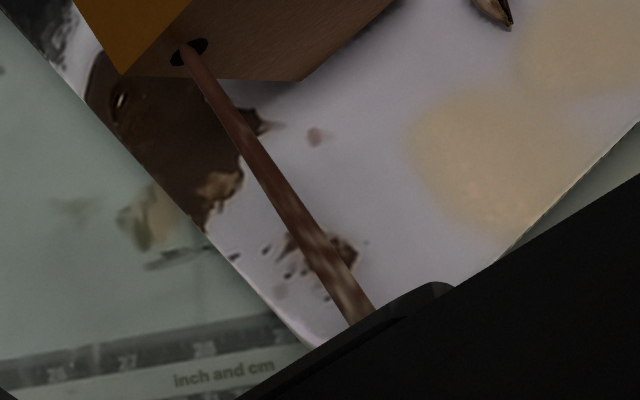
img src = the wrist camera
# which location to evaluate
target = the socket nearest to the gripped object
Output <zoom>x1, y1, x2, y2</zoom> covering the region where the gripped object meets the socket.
<zoom>100, 10, 290, 200</zoom>
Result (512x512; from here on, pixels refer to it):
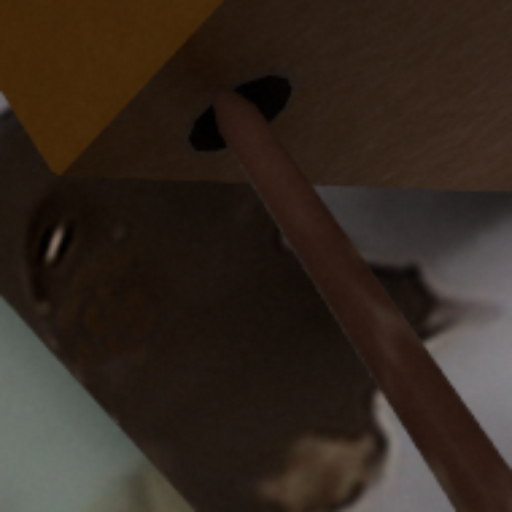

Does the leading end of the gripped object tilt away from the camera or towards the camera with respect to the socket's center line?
Towards

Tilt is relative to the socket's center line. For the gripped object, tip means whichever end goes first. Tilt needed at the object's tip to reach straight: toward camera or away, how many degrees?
Away, 4°

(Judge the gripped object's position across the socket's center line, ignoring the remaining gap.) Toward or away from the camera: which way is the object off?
Toward the camera

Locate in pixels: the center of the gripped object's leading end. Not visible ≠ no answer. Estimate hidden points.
(222, 95)

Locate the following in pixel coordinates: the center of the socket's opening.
(240, 114)

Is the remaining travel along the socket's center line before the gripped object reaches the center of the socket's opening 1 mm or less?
Yes

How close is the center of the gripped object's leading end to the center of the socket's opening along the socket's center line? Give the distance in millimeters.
1 mm

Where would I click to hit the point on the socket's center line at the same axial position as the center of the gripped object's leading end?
(246, 122)

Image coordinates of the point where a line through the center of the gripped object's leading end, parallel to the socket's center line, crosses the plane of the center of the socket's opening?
(216, 87)

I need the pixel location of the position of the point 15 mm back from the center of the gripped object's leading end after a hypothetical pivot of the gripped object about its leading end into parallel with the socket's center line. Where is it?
(338, 270)
